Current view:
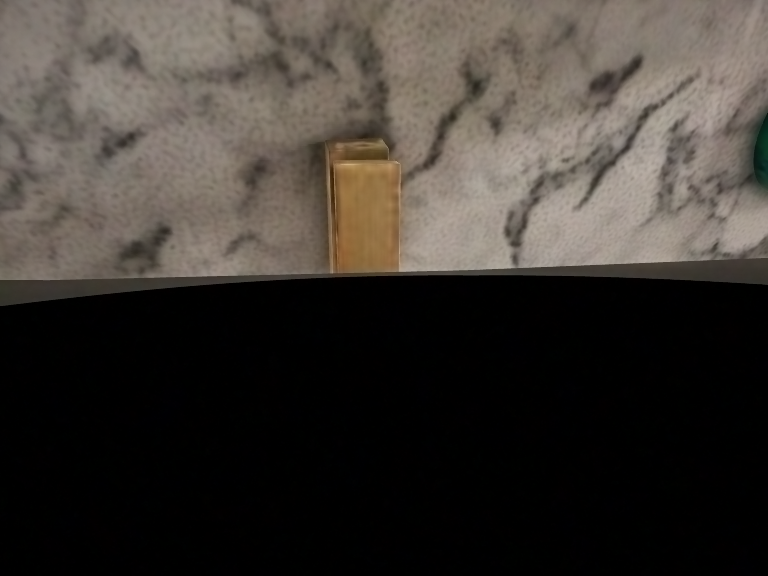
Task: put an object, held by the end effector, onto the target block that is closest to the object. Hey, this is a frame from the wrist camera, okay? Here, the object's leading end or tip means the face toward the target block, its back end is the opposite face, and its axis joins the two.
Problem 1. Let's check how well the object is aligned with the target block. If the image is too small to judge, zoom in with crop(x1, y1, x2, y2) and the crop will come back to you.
crop(200, 80, 500, 380)
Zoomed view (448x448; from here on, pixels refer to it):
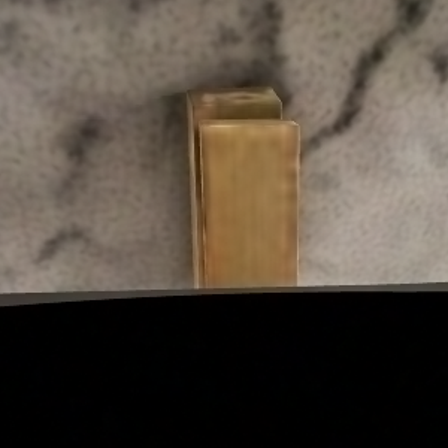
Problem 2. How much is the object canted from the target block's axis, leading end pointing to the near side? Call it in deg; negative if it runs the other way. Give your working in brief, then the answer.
Leading end at (247, 252)
10 mm back along its center line: (251, 263)
If it were straight, that would be at (253, 270)
The difference has a component of 7.3 px to the near side
At about 3.1 px/mm, that's 7.3 / 3.1 = 2.4 mm
Its back end leans asin(2.4 / 10) = 14° that way, so its leading end points to the far side
=> -14
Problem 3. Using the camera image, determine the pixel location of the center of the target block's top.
(237, 227)
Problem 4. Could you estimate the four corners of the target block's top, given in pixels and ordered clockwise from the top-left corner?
(190, 104), (283, 100), (275, 325), (199, 333)
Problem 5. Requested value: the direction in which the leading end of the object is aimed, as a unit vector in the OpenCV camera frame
[-0.14, -0.36, 0.92]
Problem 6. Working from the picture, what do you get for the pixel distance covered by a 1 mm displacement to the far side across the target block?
3.0
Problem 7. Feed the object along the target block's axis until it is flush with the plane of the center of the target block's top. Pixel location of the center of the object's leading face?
(239, 232)
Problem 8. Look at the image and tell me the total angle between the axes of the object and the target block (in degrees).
14
